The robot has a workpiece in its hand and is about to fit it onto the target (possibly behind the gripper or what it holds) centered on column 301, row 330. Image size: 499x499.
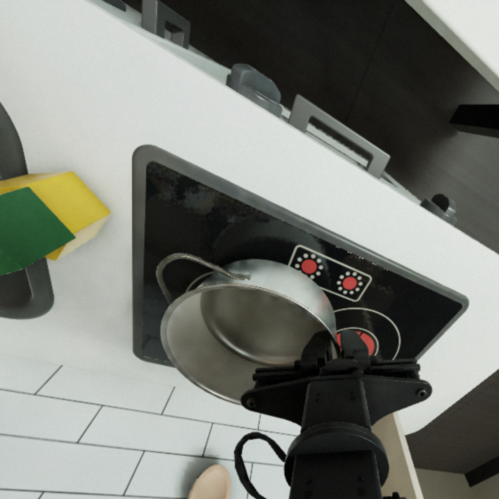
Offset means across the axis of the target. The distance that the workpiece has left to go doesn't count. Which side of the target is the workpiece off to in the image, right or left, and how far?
Left, 27 mm
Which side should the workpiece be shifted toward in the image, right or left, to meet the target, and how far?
Right, 27 mm
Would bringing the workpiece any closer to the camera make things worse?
Yes
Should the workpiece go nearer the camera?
No
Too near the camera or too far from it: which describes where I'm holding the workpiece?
Too near the camera.
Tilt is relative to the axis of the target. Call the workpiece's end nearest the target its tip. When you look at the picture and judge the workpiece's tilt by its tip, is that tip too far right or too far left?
The tip is too far right.
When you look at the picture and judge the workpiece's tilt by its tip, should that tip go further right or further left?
The tip should go further left.
